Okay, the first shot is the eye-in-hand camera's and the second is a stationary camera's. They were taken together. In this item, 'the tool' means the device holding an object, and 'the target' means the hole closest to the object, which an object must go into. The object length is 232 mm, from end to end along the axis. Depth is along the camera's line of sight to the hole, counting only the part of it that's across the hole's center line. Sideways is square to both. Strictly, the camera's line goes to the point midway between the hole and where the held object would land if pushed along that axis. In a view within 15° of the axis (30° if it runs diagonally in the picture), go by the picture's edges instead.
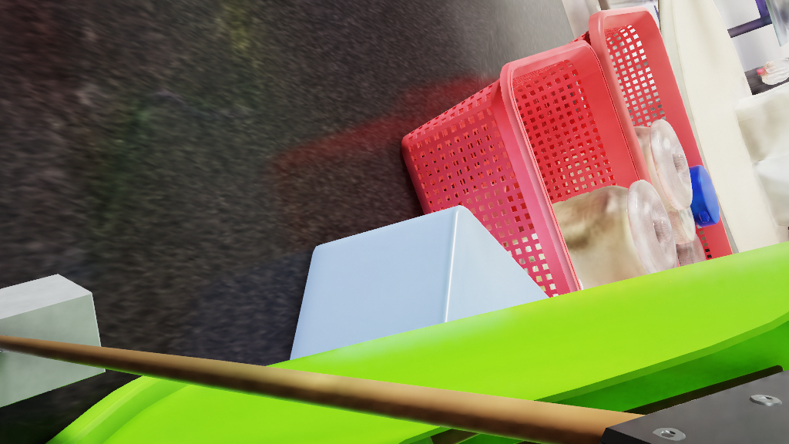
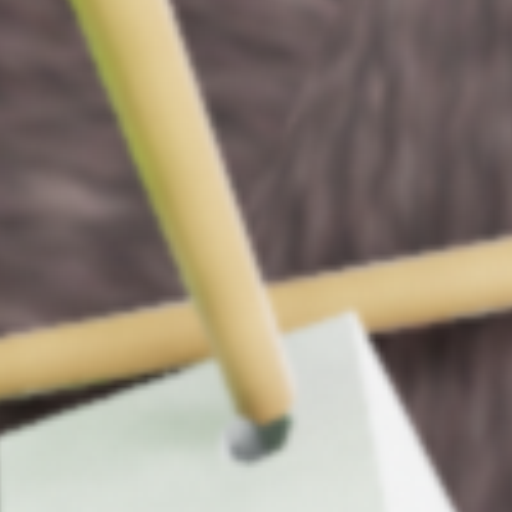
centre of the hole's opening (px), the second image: (255, 433)
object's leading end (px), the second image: (264, 397)
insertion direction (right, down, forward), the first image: [-0.65, -0.15, 0.75]
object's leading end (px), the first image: (2, 342)
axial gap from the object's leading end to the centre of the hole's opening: 1.7 mm
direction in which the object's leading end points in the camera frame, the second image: [0.16, 0.64, 0.75]
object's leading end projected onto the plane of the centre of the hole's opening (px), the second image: (273, 413)
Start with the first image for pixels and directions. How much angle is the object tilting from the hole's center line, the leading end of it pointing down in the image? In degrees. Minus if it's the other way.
8
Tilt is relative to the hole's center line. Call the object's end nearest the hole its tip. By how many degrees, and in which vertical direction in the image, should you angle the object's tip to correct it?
8° up
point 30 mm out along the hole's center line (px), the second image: (87, 122)
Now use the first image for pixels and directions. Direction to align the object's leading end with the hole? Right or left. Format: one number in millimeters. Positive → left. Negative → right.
-1.4
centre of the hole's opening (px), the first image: (5, 344)
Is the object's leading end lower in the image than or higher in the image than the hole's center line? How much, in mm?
1.4 mm higher
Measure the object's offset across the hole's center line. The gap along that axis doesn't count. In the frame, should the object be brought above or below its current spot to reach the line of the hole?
Below
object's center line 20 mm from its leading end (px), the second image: (201, 223)
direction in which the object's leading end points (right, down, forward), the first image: [-0.77, 0.02, 0.64]
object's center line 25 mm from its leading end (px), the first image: (44, 348)
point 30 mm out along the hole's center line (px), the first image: (39, 371)
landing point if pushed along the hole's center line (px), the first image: (0, 340)
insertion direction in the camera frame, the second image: [0.32, 0.73, 0.60]
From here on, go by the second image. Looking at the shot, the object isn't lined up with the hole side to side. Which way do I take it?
Left
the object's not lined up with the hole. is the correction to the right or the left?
to the left
